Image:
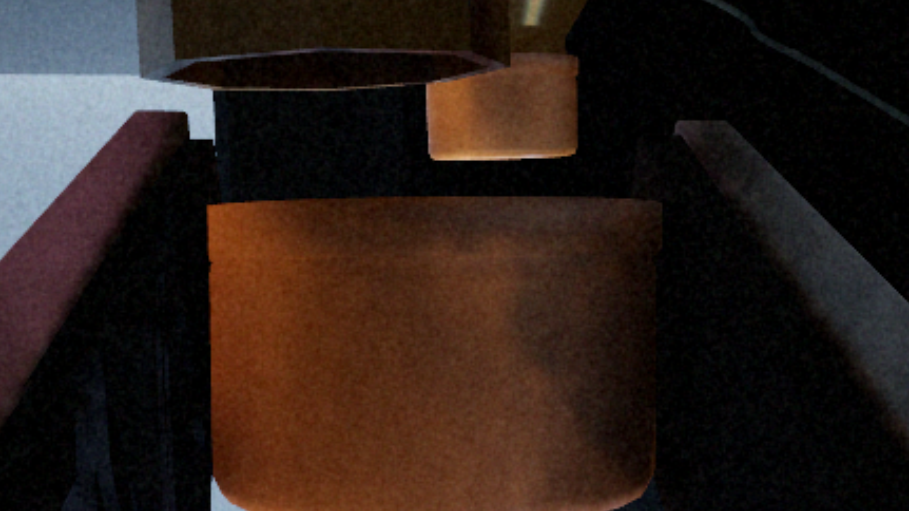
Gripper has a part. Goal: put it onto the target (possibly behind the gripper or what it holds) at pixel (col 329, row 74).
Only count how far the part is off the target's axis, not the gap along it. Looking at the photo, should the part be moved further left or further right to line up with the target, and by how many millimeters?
Further left, 7 mm
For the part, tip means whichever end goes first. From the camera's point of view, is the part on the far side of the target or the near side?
The near side
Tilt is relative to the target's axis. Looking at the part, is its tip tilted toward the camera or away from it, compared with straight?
away
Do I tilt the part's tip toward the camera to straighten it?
Yes.
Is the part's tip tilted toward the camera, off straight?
No.
